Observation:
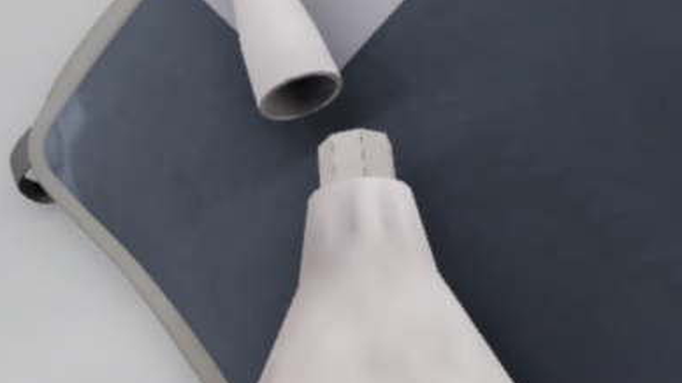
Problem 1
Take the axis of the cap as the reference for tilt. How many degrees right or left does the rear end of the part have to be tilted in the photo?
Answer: 16° right.

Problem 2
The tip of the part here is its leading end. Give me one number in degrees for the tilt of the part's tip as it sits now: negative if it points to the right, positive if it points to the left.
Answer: -16°

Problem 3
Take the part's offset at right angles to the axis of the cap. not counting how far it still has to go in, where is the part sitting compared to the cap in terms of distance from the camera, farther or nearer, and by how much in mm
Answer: nearer, 3.8 mm

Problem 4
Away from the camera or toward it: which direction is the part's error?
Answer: Toward the camera.

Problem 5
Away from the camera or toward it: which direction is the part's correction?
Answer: Away from the camera.

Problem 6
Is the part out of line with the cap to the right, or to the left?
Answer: right

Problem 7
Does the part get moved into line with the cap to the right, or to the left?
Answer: left

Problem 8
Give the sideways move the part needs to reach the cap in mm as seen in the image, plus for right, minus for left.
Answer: -5.1 mm

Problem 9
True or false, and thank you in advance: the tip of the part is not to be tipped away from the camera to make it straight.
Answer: True

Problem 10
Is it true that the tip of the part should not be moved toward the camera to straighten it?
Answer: No
